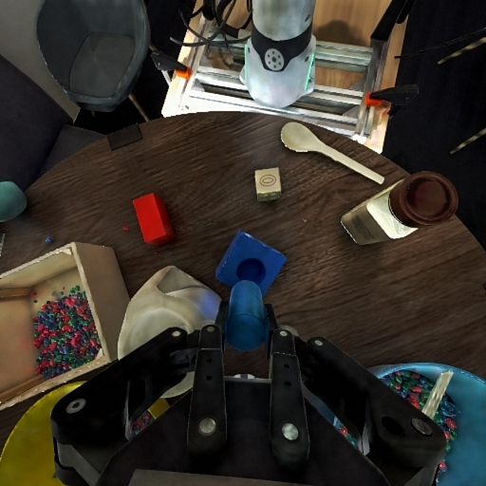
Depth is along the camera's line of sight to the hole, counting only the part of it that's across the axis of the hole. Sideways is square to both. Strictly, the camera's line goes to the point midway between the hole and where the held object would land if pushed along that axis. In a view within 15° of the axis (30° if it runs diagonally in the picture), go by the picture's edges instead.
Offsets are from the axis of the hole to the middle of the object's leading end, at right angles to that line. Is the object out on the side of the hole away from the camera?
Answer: Yes
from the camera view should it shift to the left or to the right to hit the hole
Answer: to the right
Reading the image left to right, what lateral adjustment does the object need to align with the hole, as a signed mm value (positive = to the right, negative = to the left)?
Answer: +12.5 mm
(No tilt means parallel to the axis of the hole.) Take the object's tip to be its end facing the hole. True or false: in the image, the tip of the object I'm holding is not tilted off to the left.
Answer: True
